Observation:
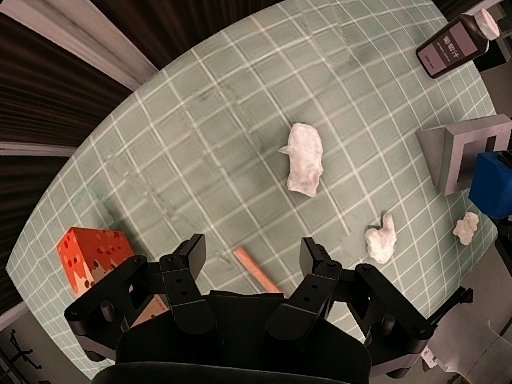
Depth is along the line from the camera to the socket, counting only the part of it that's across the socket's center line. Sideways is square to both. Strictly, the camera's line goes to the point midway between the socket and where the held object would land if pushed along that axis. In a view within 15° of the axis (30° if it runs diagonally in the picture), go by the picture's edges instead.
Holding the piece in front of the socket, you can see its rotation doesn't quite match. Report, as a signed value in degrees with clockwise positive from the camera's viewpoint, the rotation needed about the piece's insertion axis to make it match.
-10 degrees
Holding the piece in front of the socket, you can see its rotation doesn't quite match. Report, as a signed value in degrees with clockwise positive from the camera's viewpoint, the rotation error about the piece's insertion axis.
+10 degrees
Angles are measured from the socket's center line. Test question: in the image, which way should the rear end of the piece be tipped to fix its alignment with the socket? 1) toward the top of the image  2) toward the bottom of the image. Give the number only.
2
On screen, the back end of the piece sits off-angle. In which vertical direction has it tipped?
Up
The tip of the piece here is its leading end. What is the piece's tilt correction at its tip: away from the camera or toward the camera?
The tip needs 5° toward the camera.
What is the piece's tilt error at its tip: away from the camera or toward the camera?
The tip is off by 5° away from the camera.
